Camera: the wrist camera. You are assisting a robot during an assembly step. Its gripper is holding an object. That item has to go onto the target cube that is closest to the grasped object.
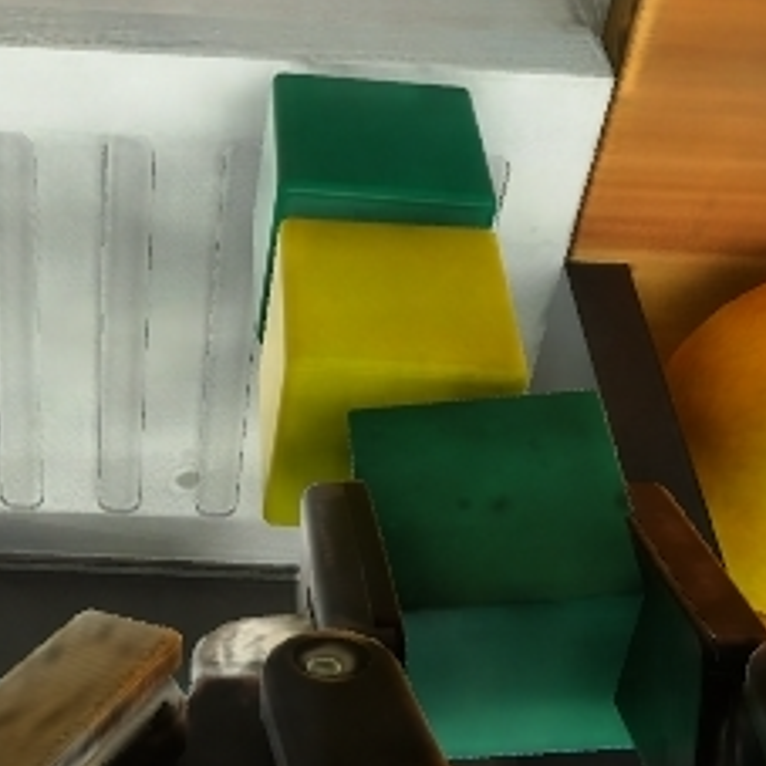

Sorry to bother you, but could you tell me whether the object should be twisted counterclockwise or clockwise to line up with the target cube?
Clockwise

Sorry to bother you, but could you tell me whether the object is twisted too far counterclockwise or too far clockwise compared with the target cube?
Counterclockwise

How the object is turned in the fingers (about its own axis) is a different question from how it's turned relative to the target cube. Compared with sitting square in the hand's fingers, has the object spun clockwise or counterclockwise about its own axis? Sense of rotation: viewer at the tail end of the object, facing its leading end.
Counterclockwise

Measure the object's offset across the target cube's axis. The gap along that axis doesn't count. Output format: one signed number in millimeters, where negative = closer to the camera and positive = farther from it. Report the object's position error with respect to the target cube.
4

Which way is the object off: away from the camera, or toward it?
away

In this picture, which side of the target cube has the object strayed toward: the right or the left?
It has strayed toward the right.
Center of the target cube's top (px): (390, 460)
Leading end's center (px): (472, 479)
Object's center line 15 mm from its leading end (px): (490, 577)
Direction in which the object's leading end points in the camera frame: [0.01, -0.65, 0.76]
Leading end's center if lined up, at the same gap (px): (391, 470)
